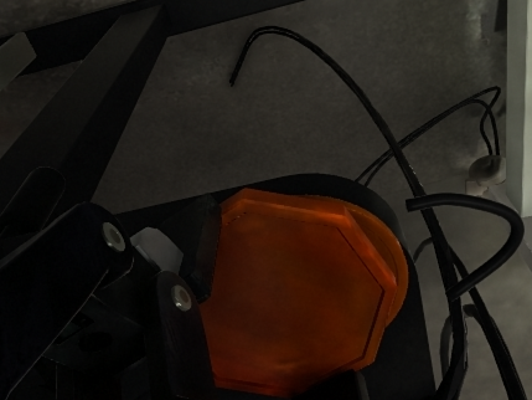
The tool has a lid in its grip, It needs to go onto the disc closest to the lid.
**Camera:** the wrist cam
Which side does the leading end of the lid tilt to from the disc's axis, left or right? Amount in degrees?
right, 3°

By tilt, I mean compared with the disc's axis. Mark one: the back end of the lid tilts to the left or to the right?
left

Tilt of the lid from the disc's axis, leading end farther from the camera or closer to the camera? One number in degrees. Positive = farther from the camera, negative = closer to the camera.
7

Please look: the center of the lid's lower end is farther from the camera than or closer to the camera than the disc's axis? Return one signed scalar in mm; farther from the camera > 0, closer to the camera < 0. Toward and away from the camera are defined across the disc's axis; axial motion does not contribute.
-8

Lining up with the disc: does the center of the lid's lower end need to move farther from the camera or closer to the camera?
farther
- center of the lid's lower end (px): [273, 292]
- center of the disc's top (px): [299, 290]
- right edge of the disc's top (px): [408, 283]
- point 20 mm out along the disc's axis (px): [303, 344]
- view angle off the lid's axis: 38°
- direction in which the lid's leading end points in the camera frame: [0.03, -0.39, 0.92]
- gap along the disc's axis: 8 mm
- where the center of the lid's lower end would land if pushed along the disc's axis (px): [273, 271]
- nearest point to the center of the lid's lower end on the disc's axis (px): [301, 311]
